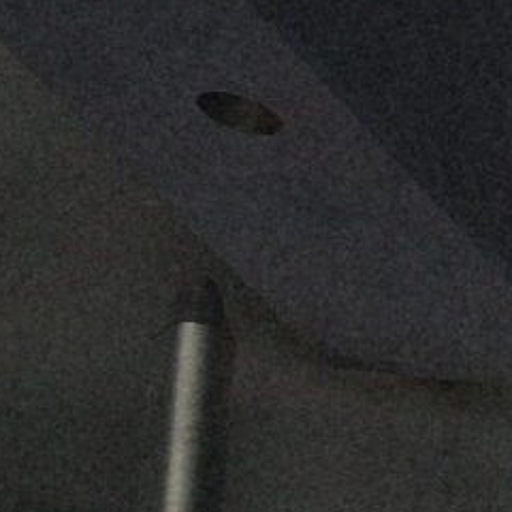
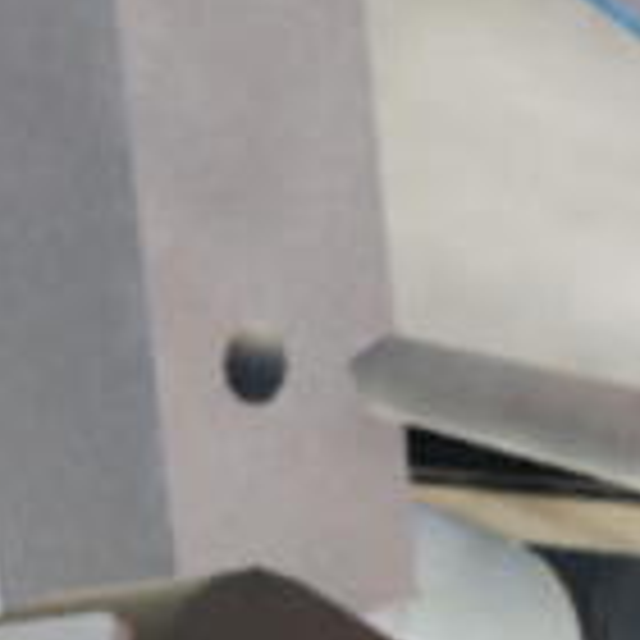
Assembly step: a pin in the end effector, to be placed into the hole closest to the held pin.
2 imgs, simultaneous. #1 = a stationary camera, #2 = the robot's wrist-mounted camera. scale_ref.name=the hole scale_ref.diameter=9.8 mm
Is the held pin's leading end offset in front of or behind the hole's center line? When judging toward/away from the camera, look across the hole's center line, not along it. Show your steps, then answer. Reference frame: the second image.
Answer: The second image: leading end at (360, 368), hole at (255, 364)
The first image: leading end at (200, 282), hole at (239, 113)
Let g be the gap along the axis, d the offset away from the second image's camera, and s the offset downward in the second image
s ≈ 0.1 mm
In the second image it looks 11.7 mm out along the axis: 0.66 g + 0.75 d = 11.7
In the first image it looks 18.5 mm out along the axis: 0.93 g + 0.16 d - 0.33 s = 18.5
Solving: g = 20.3 mm, d = -2.3 mm
So: in front
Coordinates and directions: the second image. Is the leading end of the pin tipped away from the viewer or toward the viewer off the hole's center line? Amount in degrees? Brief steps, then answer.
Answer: If it were straight, the pin would be seen about 44° from end-on
It's seen about 28° from end-on
Its tail end leans 44 - 28 = 16° toward the viewer, so its leading end points away from the viewer
So: 16° away
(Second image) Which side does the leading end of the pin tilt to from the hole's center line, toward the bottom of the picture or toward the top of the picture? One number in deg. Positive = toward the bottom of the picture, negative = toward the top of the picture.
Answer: -6
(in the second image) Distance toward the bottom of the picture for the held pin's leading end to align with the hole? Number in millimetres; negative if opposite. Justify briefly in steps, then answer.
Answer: Leading end at (360, 368), hole at (255, 364)
Gap along the axis ≈ 20.3 mm
Pushed straight in, it lands at (242, 364)
Its miss has a component of 0.8 px toward the bottom of the picture
Scale that way ≈ 8.37 px/mm
Offset = 0.8 / 8.37 = 0.1 mm
So: -0.1
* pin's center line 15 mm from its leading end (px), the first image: (189, 403)
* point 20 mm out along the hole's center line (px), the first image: (183, 277)
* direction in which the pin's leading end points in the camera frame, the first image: [0.08, -0.85, 0.52]
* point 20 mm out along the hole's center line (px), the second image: (372, 367)
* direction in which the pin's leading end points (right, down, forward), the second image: [-0.43, -0.21, 0.88]
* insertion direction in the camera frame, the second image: [-0.67, -0.10, 0.74]
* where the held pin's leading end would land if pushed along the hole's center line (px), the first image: (257, 115)
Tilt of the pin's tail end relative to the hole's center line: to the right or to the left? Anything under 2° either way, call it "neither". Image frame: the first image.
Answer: right
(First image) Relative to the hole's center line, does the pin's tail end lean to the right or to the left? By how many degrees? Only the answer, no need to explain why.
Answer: 12° right
